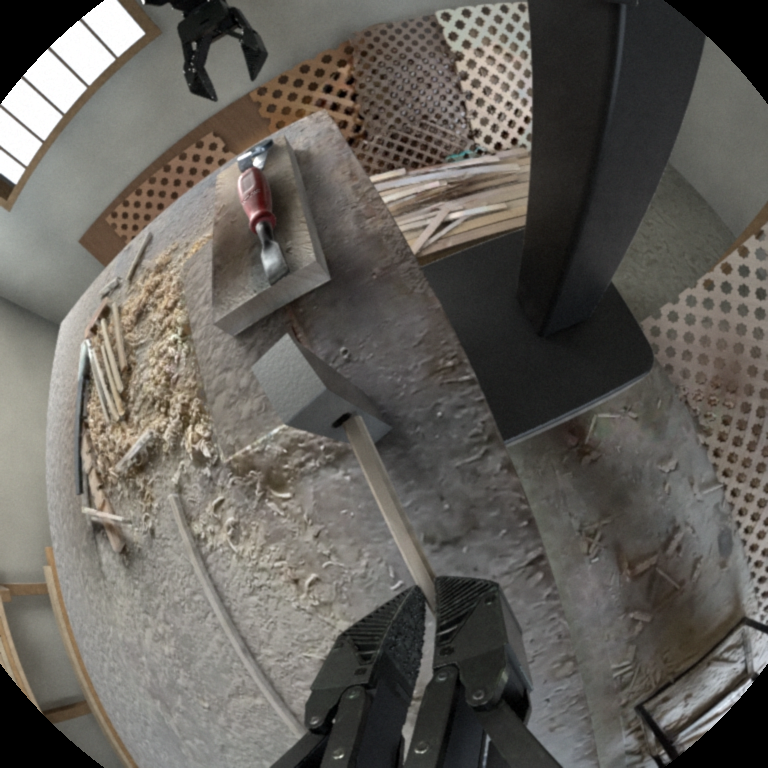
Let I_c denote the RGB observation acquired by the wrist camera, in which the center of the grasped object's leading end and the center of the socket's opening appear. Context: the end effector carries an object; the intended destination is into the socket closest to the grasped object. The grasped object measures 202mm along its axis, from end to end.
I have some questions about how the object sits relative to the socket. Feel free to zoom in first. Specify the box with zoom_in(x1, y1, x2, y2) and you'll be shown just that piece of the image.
zoom_in(300, 380, 410, 490)
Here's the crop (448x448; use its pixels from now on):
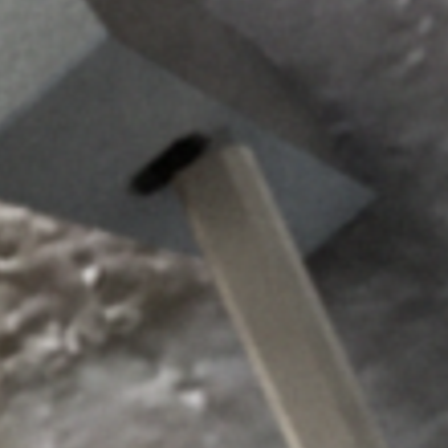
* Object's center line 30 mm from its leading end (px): [305, 374]
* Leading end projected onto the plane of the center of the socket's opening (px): [199, 149]
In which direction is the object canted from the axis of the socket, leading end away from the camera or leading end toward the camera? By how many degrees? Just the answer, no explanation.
Toward, 6°
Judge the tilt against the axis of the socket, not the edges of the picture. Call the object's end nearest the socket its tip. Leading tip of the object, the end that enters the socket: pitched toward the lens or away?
Toward the lens
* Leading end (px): [210, 165]
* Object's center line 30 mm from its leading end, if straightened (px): [348, 345]
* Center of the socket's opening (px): [169, 165]
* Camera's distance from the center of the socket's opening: 17.4 cm
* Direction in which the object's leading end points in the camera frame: [-0.42, -0.85, 0.31]
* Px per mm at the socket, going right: 7.7
